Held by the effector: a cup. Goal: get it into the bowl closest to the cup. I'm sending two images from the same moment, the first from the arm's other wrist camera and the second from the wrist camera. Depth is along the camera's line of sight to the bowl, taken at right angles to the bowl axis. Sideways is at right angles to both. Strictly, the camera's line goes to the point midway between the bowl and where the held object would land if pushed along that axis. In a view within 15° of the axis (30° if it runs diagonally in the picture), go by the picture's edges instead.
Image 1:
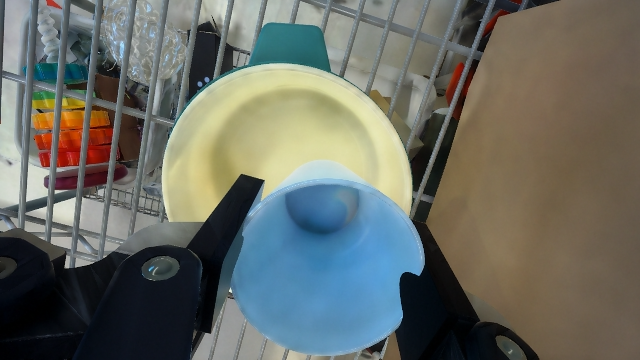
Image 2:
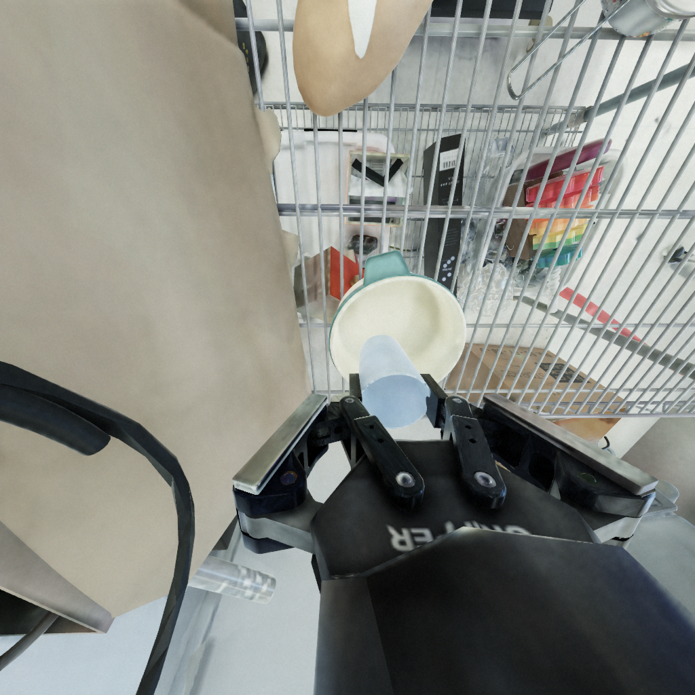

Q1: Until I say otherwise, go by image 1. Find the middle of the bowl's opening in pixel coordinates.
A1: (287, 197)
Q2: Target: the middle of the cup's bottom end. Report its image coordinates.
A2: (322, 198)
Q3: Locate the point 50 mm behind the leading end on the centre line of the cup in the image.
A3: (325, 245)
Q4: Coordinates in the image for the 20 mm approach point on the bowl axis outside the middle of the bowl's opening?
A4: (282, 211)
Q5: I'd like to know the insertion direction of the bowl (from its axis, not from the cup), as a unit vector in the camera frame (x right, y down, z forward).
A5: [-0.01, -0.22, 0.98]
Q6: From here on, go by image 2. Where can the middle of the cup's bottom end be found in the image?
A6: (380, 352)
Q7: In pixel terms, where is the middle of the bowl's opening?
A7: (397, 346)
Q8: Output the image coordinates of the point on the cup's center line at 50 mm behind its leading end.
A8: (389, 387)
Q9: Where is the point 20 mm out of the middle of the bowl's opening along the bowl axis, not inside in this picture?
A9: (403, 358)
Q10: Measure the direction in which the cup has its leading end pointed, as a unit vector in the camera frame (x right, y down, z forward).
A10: [-0.01, -0.49, 0.87]
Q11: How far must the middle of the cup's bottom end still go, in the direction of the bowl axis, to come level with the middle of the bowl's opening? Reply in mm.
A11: 2.1 mm
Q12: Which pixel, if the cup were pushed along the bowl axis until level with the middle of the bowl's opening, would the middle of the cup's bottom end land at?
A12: (379, 351)
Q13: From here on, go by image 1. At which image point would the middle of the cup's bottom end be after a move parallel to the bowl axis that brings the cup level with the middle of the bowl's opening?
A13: (322, 196)
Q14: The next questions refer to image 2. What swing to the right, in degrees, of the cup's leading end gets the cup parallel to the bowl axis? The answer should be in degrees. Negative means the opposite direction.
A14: -0.2
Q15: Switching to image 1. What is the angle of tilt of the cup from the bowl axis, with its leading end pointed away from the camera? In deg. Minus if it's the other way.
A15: -0.1
